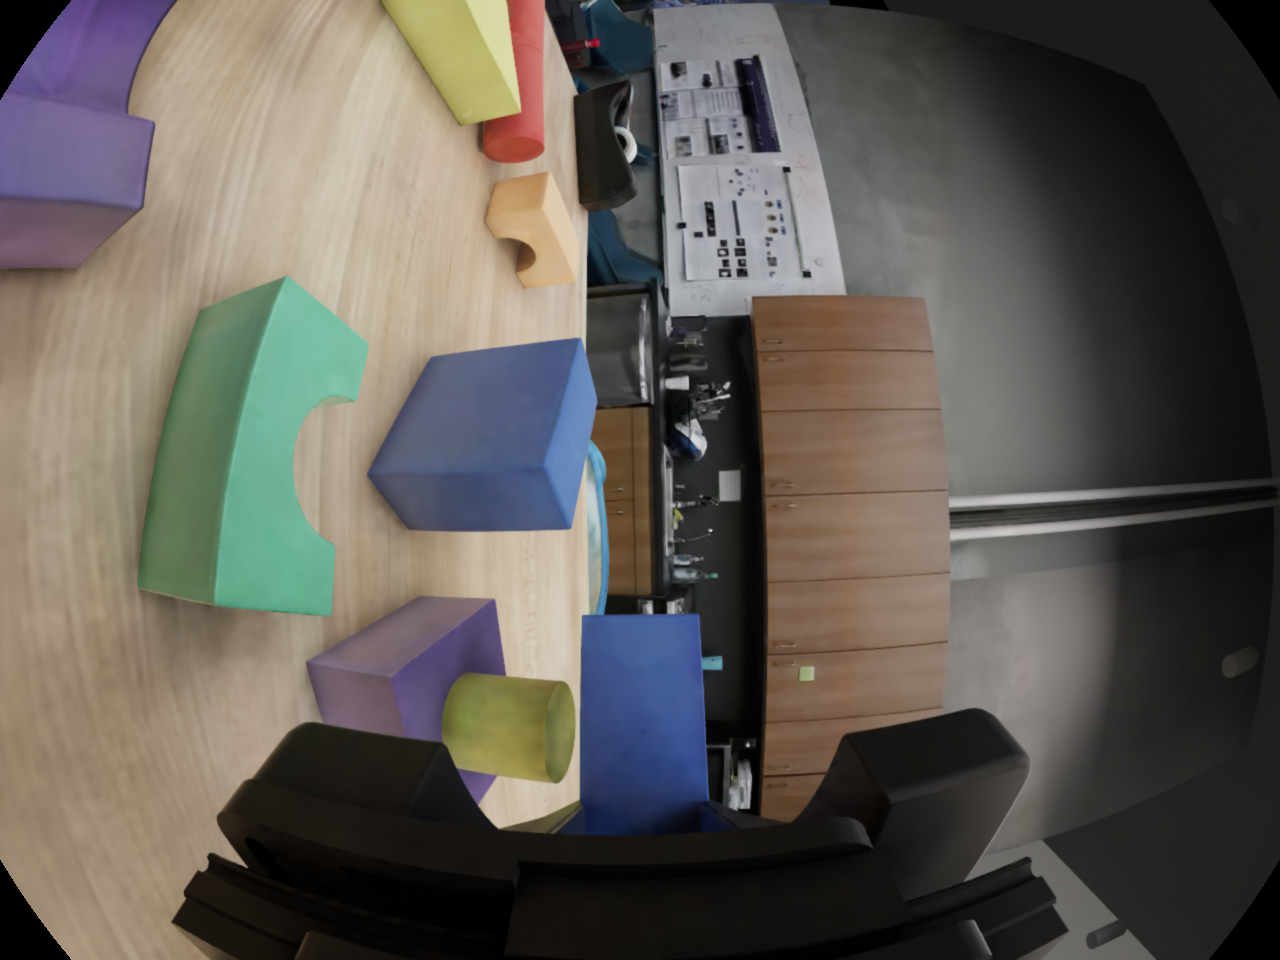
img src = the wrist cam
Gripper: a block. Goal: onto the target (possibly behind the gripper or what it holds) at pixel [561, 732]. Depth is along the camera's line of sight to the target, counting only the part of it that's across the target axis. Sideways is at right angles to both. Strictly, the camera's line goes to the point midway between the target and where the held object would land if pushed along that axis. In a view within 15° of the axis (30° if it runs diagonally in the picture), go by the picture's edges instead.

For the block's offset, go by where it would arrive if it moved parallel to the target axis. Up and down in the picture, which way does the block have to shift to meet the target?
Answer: Up

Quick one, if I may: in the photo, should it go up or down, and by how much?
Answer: Up, 2.1 mm

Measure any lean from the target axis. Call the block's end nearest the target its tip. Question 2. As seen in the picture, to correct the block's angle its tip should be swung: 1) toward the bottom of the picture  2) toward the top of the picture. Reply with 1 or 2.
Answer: 2

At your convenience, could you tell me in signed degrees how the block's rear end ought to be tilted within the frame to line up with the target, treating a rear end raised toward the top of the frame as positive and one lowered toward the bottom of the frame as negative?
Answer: -3°

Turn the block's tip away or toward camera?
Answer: away

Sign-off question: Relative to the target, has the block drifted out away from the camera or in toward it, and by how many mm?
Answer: Out away from the camera, 3.2 mm

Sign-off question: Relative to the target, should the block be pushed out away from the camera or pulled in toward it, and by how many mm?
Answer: In toward the camera, 3.2 mm
